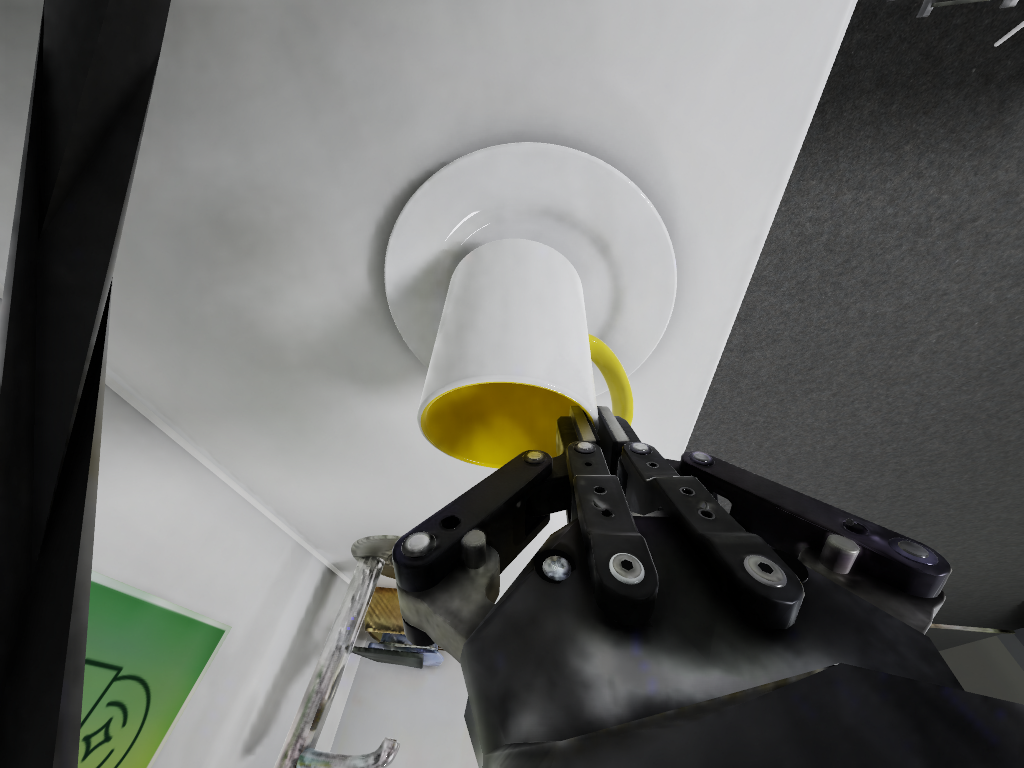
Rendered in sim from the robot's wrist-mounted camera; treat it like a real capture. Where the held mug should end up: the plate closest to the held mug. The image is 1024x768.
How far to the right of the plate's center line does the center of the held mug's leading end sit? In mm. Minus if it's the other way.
-7.4
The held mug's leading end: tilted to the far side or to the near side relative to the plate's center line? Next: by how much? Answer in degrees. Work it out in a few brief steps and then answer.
If it were straight, the held mug would be seen about 30° from end-on
It's seen about 39° from end-on
Its back end leans 39 - 30 = 9° to the far side, so its leading end points to the near side
Answer: near side, 9°
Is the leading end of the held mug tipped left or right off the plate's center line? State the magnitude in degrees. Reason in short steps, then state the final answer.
Leading end at [515, 298]
50 mm back along its center line: [512, 358]
If it were straight, that would be at [507, 346]
The difference has a component of 6.2 px right
At about 1.9 px/mm, that's 6.2 / 1.9 = 3.3 mm
Its back end leans asin(3.3 / 50) = 4° that way, so its leading end points left
Answer: left, 4°
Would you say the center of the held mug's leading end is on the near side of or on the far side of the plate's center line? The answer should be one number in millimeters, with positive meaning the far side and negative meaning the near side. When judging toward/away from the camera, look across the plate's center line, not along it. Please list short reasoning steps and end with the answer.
Leading end at [515, 298], plate at [525, 313]
Gap along the axis ≈ 7.2 mm
Pushed straight in, it lands at [516, 292]
Its miss has a component of 18.8 px to the near side
Scale that way ≈ 1.36 px/mm
Offset = 18.8 / 1.36 = 13.8 mm
Answer: -13.8
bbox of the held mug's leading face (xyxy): [450, 237, 581, 343]
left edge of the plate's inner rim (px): [391, 293]
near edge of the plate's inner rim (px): [550, 155]
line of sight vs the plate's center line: 32°
